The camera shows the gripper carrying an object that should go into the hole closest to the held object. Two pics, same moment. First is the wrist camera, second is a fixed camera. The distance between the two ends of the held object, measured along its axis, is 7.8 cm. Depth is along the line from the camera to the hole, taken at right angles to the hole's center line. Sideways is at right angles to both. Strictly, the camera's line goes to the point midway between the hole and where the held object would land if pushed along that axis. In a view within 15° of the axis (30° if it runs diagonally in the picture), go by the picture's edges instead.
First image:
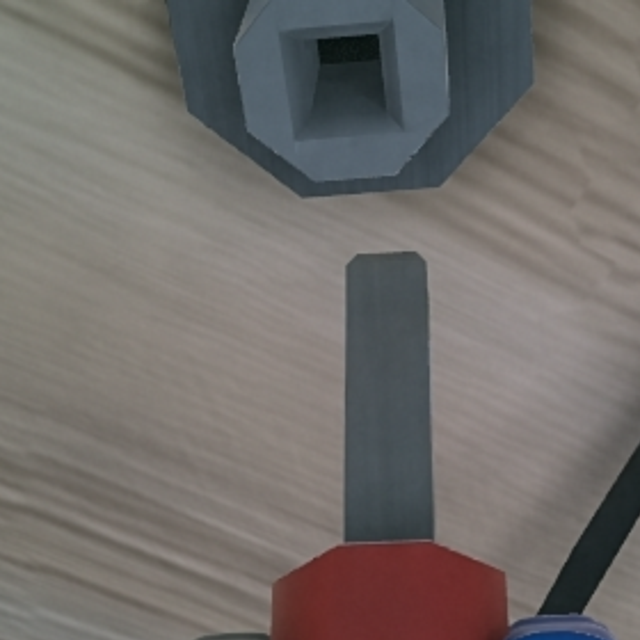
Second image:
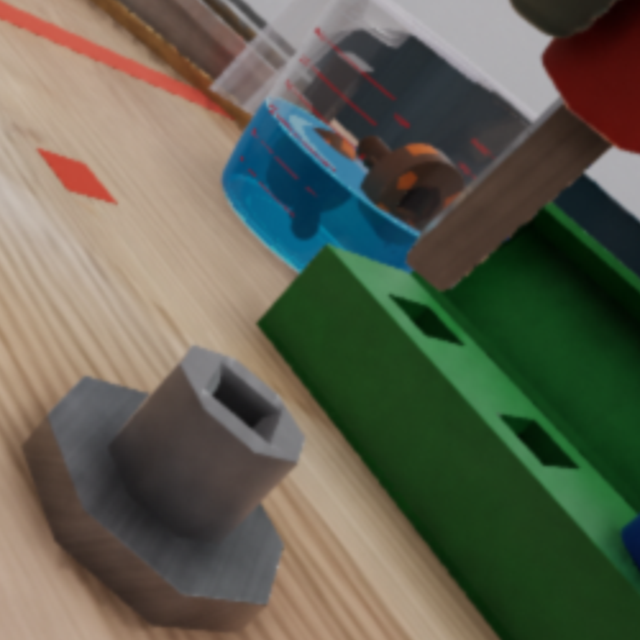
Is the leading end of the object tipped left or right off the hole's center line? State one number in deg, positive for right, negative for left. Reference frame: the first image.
-4

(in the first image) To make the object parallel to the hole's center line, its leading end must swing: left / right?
right

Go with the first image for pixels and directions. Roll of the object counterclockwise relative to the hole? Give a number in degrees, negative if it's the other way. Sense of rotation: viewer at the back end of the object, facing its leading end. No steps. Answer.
-2

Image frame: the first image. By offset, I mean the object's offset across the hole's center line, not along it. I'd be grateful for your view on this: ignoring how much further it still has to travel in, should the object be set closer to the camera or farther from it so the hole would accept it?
closer

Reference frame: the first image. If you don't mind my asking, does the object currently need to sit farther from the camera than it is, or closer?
closer

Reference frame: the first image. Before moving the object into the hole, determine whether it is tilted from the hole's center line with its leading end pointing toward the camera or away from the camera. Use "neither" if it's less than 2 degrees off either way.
toward

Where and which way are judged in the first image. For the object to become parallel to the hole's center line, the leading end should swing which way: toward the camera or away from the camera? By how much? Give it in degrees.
away, 23 degrees

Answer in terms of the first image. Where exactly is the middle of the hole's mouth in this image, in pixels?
(342, 82)

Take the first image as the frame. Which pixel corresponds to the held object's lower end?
(388, 270)

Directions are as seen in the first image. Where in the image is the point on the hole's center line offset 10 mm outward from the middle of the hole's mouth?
(337, 114)

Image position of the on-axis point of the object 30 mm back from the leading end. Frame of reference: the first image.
(391, 546)

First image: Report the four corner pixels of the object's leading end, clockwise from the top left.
(347, 248), (423, 244), (427, 292), (354, 295)

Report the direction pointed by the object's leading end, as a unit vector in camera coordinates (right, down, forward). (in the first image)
[-0.02, -0.87, 0.50]

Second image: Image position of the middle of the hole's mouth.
(244, 401)

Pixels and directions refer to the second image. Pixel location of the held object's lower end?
(427, 267)

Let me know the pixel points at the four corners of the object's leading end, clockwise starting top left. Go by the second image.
(415, 239), (454, 271), (439, 296), (399, 263)

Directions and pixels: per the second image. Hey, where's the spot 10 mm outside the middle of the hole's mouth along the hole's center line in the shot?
(283, 358)

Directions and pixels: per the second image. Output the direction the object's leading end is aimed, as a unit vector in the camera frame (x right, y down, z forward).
[-0.40, 0.59, 0.70]

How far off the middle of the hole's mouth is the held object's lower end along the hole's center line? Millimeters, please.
36.5 mm

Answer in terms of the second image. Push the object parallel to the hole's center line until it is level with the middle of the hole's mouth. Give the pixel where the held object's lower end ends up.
(266, 438)

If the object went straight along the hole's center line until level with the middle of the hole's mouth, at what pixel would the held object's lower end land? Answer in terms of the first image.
(396, 126)
